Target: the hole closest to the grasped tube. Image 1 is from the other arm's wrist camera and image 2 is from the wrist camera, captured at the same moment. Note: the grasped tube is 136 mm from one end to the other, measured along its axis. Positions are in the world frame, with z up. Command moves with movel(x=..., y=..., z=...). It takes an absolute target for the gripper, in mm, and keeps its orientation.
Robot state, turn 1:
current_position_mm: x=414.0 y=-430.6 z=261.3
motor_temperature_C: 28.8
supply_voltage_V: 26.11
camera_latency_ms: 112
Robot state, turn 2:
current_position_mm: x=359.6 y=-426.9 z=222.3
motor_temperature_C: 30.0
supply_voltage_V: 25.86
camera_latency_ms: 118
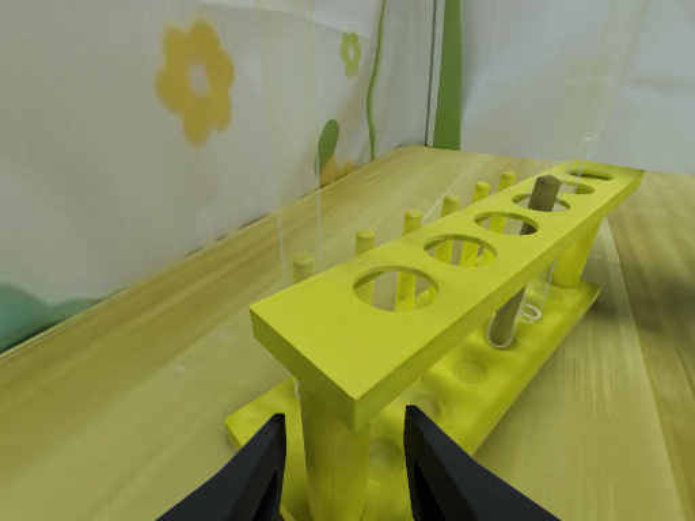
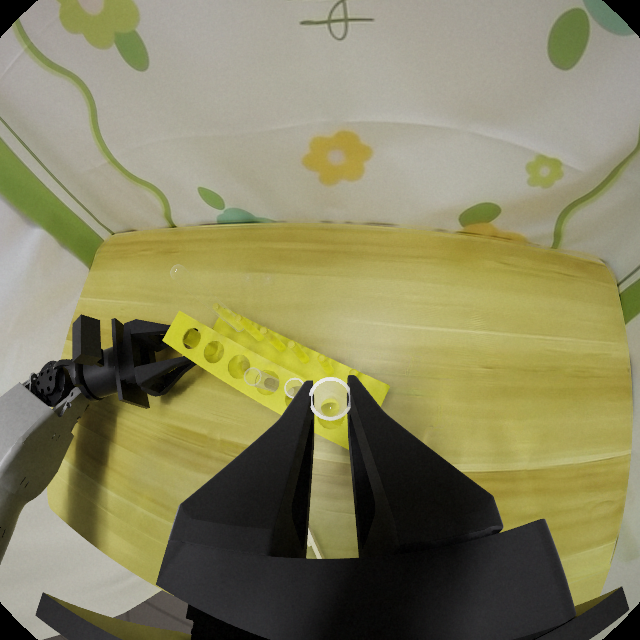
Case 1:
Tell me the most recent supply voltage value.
25.86 V

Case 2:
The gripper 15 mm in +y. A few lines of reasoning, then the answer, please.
Now at x=359.6 y=-426.9 z=222.3
Move by x=0.0 y=15.0 z=0.0
x: 359.6 + 0.0 = 359.6
y: -426.9 + 15.0 = -411.9
z: 222.3 + 0.0 = 222.3
Answer: movel(x=359.6, y=-411.9, z=222.3)
